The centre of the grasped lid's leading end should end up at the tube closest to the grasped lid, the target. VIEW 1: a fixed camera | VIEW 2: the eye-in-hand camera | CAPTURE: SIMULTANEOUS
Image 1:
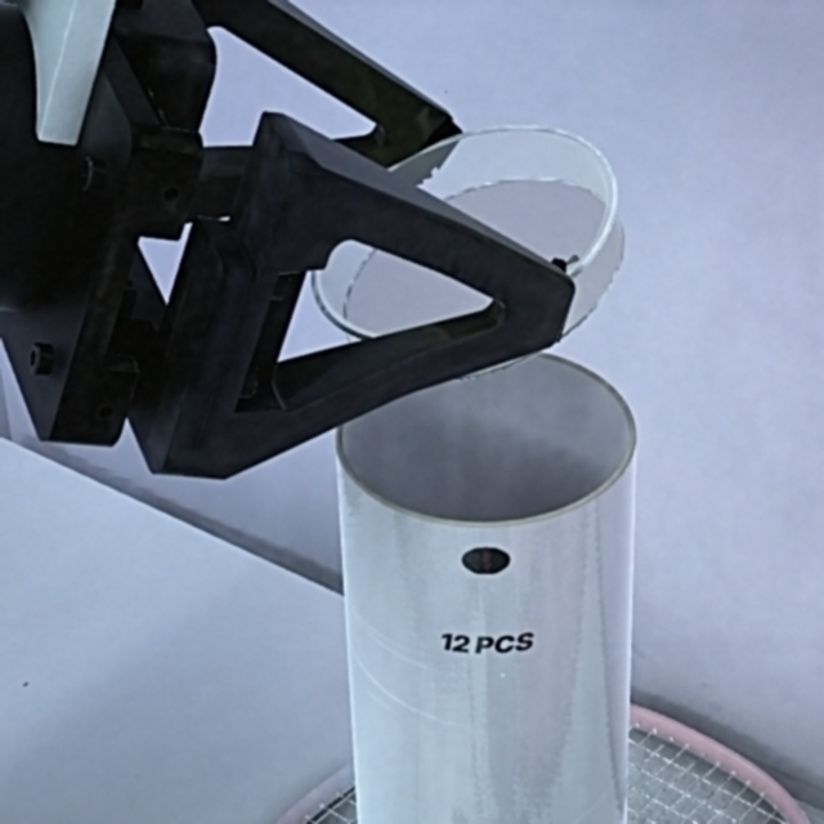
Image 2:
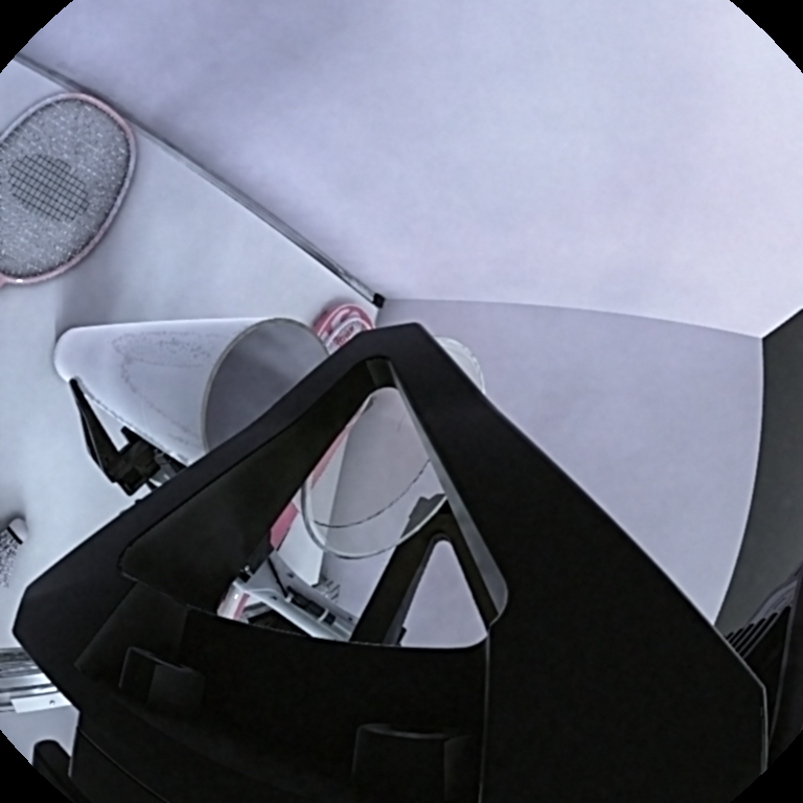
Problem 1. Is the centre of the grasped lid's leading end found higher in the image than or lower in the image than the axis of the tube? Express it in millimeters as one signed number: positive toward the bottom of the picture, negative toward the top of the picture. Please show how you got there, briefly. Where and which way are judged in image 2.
Leading end at (378, 437), tube at (281, 412)
Gap along the axis ≈ 40.3 mm
Pushed straight in, it lands at (281, 414)
Its miss has a component of 2.0 px toward the bottom of the picture
Scale that way ≈ 2.86 px/mm
Offset = 2.0 / 2.86 = 0.7 mm
Final answer: +0.7
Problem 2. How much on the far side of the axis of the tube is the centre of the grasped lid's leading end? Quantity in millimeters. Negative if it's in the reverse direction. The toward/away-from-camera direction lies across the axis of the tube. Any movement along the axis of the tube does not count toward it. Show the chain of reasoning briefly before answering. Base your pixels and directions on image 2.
Image 2: leading end at (378, 437), tube at (281, 412)
Image 1: leading end at (482, 277), tube at (485, 431)
Let g be the gap along the axis, d the offset away from image 2's camera, and s the offset downward in image 2
s ≈ 0.7 mm
In image 2 it looks 28.4 mm out along the axis: 0.7 g + 0.72 d = 28.4
In image 1 it looks 31.8 mm out along the axis: 0.8 g - 0.36 d - 0.48 s = 31.8
Solving: g = 40.3 mm, d = 0.3 mm
Final answer: +0.3
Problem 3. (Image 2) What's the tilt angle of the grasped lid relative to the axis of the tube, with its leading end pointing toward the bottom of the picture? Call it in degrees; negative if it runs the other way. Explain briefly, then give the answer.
Leading end at (378, 437)
10 mm back along its center line: (403, 453)
If it were straight, that would be at (409, 445)
The difference has a component of 9.9 px toward the bottom of the picture
At about 3.68 px/mm, that's 9.9 / 3.68 = 2.7 mm
Its rear end leans asin(2.7 / 10) = 16° that way, so its leading end points toward the top of the picture
Final answer: -16
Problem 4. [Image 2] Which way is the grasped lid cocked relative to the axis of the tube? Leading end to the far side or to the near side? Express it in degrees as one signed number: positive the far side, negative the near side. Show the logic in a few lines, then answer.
Leading end at (378, 437)
10 mm back along its center line: (403, 453)
If it were straight, that would be at (409, 445)
The difference has a component of 2.8 px to the near side
At about 1.56 px/mm, that's 2.8 / 1.56 = 1.8 mm
Its rear end leans asin(1.8 / 10) = 10° that way, so its leading end points to the far side
Final answer: +10
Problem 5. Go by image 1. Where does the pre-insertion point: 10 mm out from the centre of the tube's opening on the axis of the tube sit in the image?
(484, 393)
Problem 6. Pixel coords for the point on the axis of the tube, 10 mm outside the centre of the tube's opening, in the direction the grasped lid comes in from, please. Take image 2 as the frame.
(301, 417)
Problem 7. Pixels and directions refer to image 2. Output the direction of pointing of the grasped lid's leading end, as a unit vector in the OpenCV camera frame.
[-0.69, -0.36, 0.62]
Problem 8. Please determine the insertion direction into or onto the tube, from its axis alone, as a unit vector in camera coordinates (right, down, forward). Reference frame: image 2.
[-0.88, -0.15, 0.46]
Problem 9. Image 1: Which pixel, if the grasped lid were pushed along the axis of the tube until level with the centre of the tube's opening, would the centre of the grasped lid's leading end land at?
(485, 433)
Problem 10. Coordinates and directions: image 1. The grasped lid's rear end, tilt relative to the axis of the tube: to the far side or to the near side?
Near side
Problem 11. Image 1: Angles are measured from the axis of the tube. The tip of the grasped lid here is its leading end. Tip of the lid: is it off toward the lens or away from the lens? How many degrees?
Away from the lens, 6°
